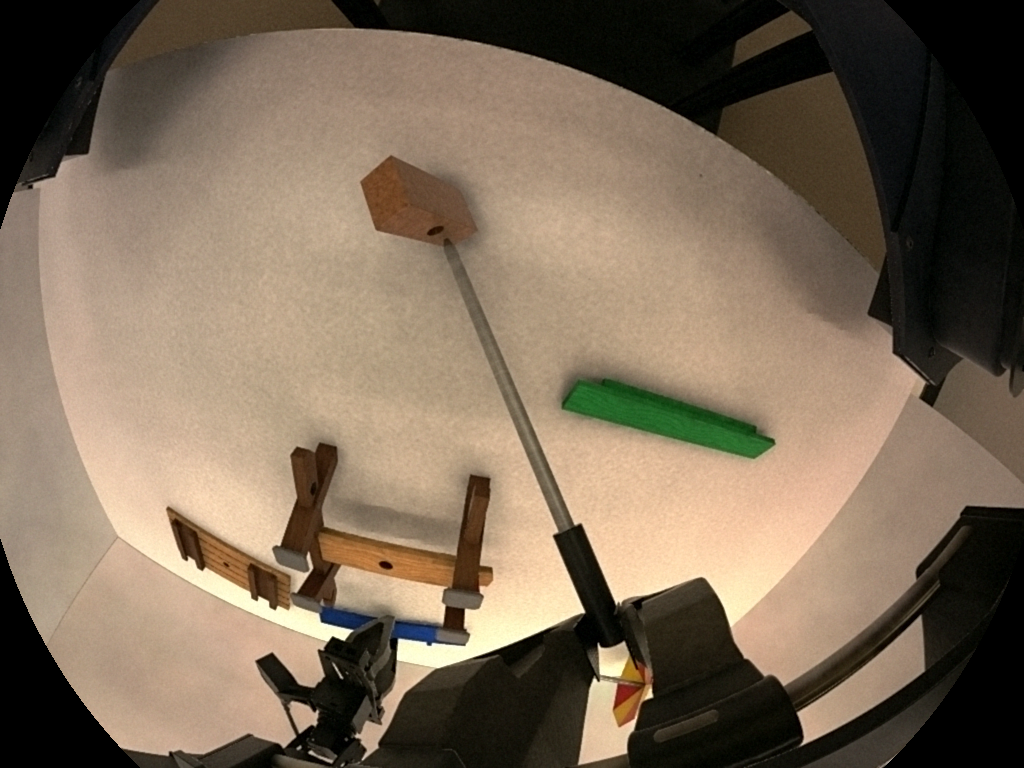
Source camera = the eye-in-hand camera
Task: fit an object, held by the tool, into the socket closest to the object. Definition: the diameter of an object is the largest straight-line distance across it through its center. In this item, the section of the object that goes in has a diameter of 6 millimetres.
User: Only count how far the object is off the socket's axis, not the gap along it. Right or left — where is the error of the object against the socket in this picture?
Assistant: Right
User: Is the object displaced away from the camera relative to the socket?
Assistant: Yes
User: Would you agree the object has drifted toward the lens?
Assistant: No
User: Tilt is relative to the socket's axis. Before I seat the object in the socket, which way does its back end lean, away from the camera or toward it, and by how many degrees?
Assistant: Toward the camera, by 21 degrees.
